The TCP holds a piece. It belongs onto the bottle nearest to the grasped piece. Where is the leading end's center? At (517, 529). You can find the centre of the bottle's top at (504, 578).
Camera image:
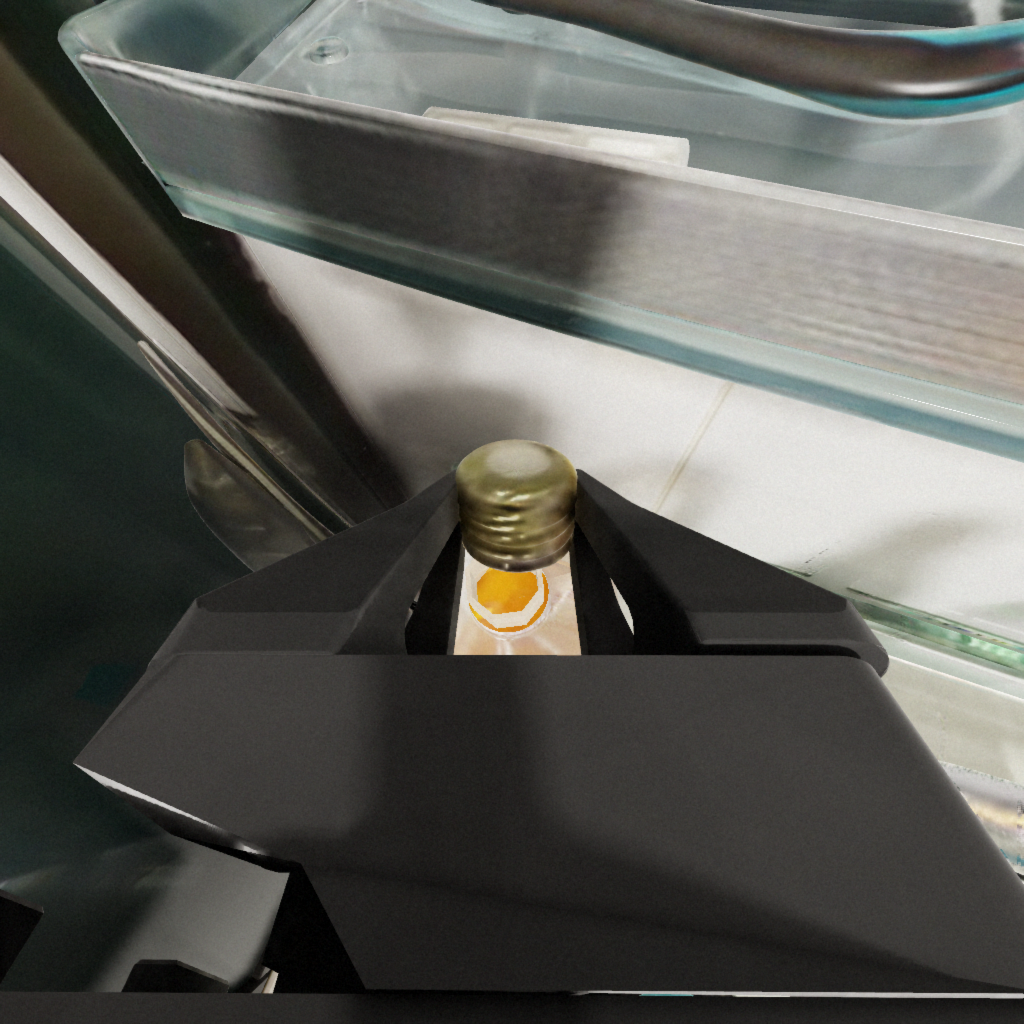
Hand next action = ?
Tilt the piece's upper end 8° left and 24° toward the camera, pivoting on its leading end. Move the piece 6 mm left and 6 mm toward the camera. Then slide it straight on.
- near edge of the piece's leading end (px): (530, 571)
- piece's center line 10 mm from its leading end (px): (517, 499)
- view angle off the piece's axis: 47°
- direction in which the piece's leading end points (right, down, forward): [0.00, 0.75, 0.66]
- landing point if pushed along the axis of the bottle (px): (520, 554)
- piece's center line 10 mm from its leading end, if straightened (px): (515, 514)
